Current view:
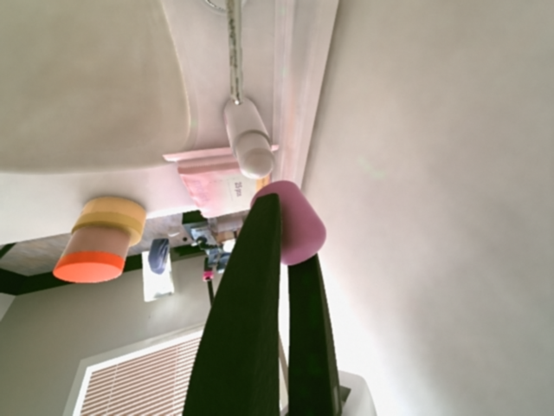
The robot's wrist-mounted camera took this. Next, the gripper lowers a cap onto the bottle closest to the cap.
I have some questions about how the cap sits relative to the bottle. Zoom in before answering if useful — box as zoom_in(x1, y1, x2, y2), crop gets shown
zoom_in(230, 150, 340, 260)
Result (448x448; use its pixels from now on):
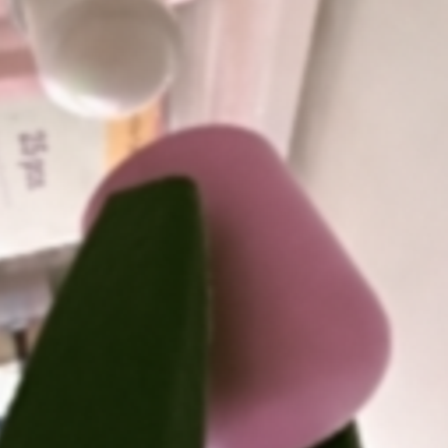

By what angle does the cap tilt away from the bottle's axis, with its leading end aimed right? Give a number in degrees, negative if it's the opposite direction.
-6

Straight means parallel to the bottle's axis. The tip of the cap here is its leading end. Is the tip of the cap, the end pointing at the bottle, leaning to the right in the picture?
No

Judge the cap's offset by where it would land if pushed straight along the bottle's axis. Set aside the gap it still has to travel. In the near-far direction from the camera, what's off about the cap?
It's too far from the camera.

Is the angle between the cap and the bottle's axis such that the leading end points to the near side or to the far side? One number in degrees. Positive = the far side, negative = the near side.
1

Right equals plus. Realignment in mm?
-3.4 mm

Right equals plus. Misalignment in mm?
3.4 mm

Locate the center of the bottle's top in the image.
[124, 94]

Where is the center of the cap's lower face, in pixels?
[185, 211]

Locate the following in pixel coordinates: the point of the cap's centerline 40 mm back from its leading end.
[294, 414]

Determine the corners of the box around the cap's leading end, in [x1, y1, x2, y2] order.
[79, 123, 283, 283]

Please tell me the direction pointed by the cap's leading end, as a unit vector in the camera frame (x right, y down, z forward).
[-0.37, -0.70, 0.61]

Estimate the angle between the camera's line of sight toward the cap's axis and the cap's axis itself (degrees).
51 deg

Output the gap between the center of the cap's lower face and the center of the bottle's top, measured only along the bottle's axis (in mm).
31.5 mm

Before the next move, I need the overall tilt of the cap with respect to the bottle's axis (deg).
6 deg
